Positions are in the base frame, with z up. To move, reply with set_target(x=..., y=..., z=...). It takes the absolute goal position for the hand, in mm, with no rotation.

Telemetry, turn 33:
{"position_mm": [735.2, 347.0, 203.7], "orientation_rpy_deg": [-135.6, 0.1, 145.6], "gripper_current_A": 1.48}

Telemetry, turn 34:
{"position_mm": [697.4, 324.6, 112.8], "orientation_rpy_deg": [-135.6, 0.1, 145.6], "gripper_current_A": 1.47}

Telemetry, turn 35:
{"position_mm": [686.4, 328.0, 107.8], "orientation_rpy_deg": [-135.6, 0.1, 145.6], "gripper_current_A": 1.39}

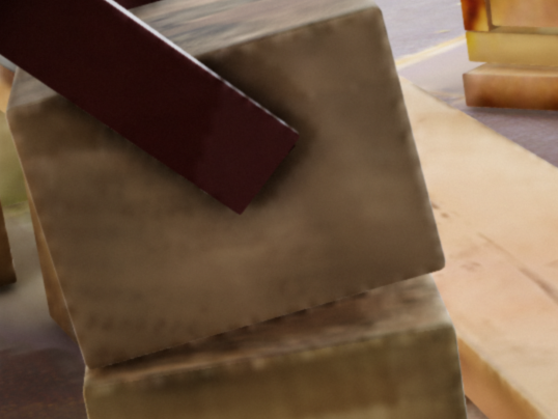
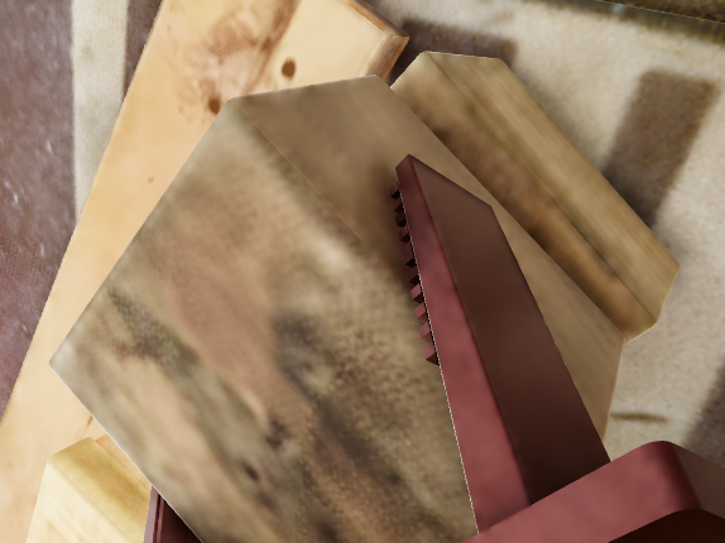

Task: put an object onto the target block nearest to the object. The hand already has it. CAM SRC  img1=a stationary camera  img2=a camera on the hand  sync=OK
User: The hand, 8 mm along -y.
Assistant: set_target(x=686.4, y=320.0, z=107.8)
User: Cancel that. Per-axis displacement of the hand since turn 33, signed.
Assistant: [-48.8, -19.0, -95.9]
